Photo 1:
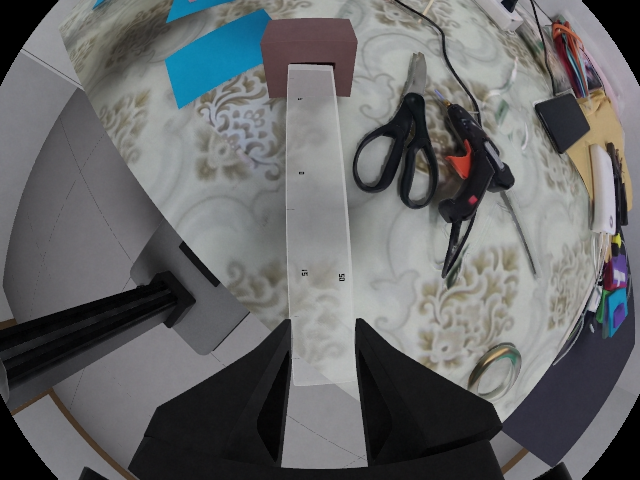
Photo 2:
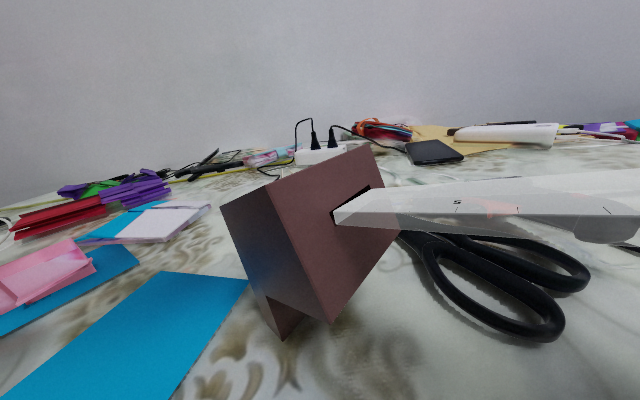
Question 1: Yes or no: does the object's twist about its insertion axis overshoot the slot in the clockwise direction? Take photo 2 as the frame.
Yes
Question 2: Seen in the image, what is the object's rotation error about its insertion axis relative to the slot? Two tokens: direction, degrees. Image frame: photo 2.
clockwise 4.8
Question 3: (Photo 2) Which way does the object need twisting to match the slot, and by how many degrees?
Counterclockwise, 4.8°
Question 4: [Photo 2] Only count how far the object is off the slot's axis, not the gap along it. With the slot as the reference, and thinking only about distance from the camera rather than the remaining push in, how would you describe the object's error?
Closer to the camera than the target
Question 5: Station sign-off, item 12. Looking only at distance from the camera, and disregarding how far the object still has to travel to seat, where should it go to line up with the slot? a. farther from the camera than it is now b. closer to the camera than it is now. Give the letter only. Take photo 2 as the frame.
a
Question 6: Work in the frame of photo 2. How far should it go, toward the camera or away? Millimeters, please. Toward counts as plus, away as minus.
-1.7 mm
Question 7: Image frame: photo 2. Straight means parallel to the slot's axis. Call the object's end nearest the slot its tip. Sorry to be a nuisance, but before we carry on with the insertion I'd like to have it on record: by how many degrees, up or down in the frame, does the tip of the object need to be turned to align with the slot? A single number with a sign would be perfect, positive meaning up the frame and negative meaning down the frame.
-7.6°
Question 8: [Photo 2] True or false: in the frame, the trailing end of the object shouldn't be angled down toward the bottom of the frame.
True
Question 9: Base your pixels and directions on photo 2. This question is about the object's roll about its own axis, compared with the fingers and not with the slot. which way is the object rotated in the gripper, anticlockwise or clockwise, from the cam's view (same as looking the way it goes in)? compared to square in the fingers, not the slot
clockwise
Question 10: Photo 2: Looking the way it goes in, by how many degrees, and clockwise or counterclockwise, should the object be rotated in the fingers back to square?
It should be rotated 6.7° counterclockwise back to square.
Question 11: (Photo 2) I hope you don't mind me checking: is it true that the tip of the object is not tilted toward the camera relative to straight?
No
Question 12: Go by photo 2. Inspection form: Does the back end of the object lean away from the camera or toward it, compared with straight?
The back end leans 3.9° away from the camera.
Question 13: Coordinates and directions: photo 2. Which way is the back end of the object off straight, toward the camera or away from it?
Away from the camera, by 3.9°.
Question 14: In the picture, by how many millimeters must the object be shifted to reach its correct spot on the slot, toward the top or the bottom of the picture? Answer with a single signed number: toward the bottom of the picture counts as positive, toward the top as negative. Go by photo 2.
-0.7 mm
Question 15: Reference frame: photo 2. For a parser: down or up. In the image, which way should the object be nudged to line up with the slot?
up
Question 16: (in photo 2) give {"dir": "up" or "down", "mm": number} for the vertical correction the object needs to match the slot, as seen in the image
{"dir": "up", "mm": 0.7}
